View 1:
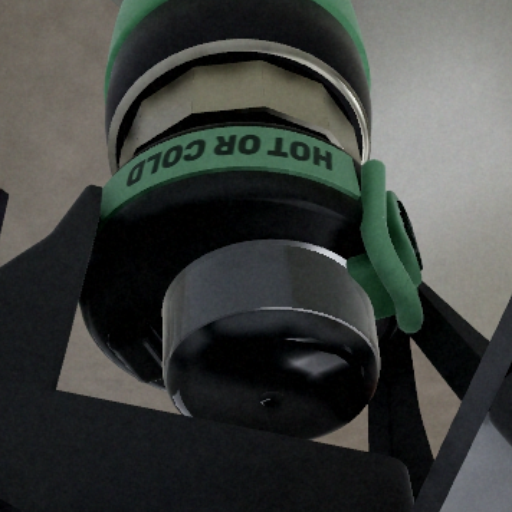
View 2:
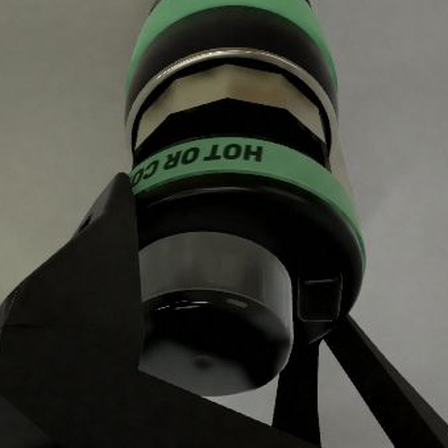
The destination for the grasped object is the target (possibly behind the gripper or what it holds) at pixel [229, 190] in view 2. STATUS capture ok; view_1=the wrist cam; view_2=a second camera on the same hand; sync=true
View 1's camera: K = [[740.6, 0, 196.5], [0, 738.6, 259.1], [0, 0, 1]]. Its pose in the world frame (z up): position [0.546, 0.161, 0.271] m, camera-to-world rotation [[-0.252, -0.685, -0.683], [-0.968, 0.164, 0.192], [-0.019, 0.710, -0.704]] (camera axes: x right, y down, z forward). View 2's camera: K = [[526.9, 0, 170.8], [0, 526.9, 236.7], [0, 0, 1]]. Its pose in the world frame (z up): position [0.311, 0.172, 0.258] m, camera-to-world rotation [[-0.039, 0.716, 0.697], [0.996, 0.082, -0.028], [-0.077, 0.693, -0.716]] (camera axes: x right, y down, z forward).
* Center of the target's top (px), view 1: [239, 212]
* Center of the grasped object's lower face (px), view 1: [239, 243]
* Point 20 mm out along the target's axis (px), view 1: [241, 266]
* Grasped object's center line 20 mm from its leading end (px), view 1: [241, 303]
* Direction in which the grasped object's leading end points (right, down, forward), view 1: [0.02, -0.70, 0.71]
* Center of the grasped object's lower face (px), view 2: [227, 232]
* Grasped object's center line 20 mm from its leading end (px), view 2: [226, 281]
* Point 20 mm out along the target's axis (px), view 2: [229, 232]
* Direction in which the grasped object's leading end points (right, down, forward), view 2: [0.08, -0.70, 0.71]
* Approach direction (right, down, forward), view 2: [0.08, -0.69, 0.72]
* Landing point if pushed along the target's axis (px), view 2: [227, 199]
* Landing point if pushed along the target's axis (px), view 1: [237, 201]

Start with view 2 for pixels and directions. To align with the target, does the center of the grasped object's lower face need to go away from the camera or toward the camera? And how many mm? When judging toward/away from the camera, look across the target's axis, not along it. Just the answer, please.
3.8 mm toward

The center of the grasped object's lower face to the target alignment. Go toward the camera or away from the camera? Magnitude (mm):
3.8 mm toward

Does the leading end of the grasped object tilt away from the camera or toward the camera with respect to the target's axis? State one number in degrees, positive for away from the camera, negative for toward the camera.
0
